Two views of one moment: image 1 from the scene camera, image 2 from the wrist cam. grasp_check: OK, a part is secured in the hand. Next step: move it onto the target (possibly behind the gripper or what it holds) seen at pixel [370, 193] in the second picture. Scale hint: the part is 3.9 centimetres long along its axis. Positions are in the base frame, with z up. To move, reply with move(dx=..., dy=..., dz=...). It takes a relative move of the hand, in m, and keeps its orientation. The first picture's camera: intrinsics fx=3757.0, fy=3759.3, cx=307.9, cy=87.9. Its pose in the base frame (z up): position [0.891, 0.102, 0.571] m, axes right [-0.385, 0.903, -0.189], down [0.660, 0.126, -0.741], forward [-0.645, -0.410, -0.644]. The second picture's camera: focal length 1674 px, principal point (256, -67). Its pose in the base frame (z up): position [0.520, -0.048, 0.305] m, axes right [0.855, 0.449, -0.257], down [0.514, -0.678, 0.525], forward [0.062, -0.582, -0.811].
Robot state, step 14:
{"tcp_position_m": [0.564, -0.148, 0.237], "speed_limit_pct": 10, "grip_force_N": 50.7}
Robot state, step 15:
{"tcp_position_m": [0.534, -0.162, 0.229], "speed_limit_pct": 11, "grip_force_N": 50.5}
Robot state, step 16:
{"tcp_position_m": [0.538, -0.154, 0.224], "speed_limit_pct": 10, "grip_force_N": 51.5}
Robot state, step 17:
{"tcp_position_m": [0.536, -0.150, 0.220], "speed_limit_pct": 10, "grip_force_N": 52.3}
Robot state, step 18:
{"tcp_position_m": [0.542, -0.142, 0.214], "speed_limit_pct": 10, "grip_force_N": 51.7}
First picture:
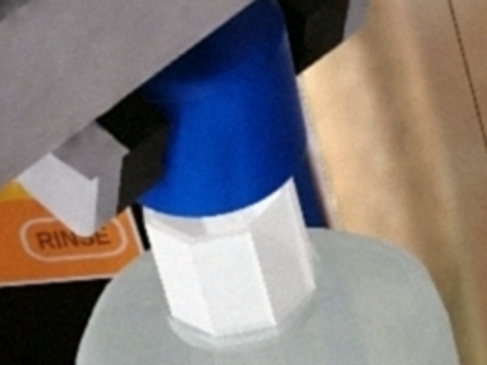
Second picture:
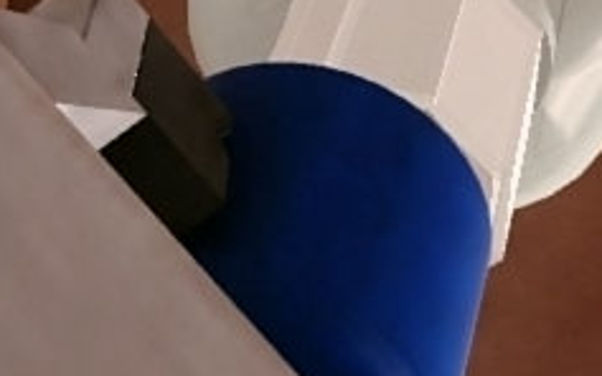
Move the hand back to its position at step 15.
move(dx=-0.008, dy=-0.020, dz=0.015)
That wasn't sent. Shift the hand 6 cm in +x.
move(dx=0.060, dy=0.000, dz=0.000)
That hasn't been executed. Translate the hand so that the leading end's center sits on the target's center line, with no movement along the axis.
move(dx=0.004, dy=0.002, dz=0.000)
